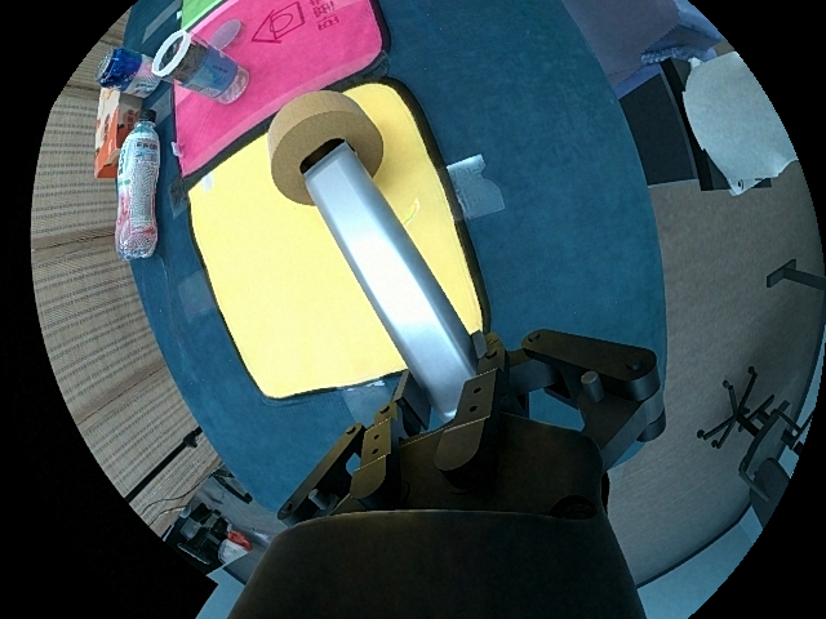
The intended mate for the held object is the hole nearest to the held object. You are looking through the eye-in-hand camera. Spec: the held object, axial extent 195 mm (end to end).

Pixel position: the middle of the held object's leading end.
(323, 157)

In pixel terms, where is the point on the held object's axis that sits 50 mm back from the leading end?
(356, 211)

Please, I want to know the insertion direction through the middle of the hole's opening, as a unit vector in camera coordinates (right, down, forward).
[-0.41, -0.84, 0.36]

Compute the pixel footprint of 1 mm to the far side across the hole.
1.1

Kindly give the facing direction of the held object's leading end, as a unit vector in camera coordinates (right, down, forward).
[-0.51, -0.86, 0.07]

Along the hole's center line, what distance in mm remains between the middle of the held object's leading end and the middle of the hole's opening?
1.7 mm

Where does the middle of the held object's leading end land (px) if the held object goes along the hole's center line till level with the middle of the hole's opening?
(323, 155)

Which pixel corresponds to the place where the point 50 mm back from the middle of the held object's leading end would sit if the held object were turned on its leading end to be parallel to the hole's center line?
(343, 201)

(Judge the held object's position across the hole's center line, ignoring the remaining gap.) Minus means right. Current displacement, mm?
1.7 mm

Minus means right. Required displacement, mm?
-1.7 mm

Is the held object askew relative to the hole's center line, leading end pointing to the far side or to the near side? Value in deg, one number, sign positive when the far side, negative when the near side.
-17

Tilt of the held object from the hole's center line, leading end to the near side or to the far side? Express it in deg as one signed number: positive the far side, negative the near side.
-17

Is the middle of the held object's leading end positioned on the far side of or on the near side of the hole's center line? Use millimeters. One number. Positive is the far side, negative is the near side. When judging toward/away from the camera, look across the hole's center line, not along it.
-7.4

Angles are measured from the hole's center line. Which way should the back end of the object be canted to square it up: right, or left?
It should be canted left.

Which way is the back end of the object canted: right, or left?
It's canted right.
